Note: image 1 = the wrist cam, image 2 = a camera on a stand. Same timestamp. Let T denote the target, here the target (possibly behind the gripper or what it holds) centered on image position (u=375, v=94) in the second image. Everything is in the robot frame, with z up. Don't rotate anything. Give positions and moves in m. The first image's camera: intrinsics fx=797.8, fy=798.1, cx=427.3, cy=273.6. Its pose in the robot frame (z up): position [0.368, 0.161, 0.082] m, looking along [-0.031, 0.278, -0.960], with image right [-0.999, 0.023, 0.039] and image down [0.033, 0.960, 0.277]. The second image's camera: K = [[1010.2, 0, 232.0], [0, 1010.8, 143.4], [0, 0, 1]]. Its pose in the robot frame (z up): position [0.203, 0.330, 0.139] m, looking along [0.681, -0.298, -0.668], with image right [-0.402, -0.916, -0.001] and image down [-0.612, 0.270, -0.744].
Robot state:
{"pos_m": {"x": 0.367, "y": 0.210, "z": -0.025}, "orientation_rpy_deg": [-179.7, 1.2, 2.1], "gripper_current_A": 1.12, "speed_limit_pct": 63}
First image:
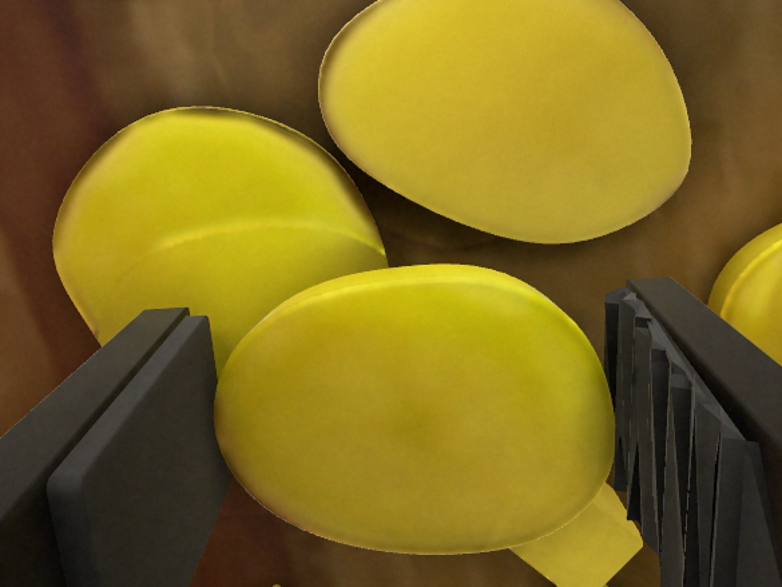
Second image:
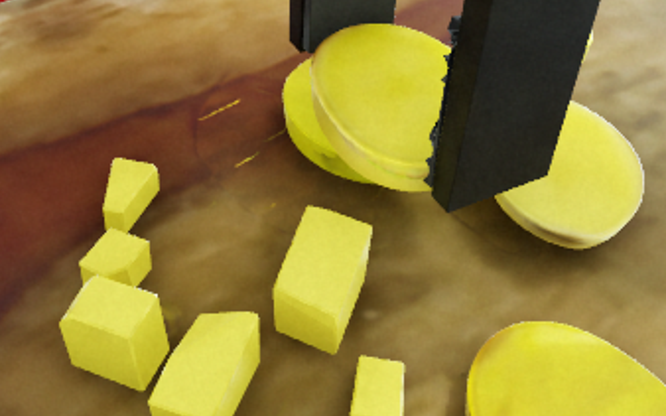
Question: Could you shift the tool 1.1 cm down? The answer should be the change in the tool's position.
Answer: {"x": 0.000, "y": 0.000, "z": -0.011}
